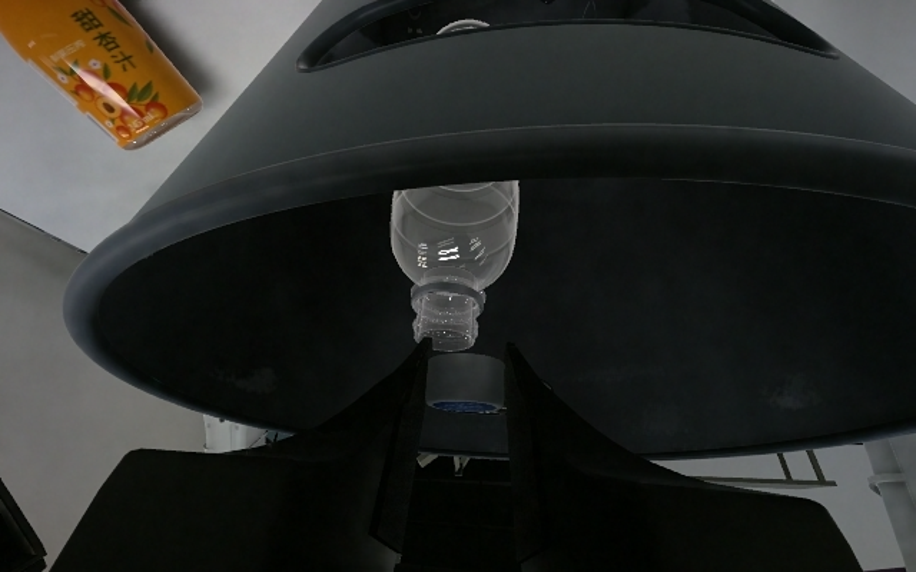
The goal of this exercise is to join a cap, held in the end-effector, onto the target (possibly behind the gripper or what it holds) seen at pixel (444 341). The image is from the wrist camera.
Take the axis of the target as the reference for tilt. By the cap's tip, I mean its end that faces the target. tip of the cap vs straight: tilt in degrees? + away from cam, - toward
-4°
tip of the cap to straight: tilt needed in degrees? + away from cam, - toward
+4°
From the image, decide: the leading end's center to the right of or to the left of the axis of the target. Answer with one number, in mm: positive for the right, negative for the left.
9.3
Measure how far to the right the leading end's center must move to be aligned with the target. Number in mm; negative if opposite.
-9.3
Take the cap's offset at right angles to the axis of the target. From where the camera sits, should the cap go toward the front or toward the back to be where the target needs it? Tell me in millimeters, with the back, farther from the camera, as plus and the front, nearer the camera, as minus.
-2.7 mm
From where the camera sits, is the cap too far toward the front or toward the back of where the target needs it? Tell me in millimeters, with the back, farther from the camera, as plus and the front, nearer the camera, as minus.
+2.7 mm
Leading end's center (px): (465, 364)
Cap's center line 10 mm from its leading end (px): (464, 389)
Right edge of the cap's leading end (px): (504, 366)
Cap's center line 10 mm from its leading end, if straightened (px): (464, 389)
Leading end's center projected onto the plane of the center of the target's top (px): (466, 344)
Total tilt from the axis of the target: 4°
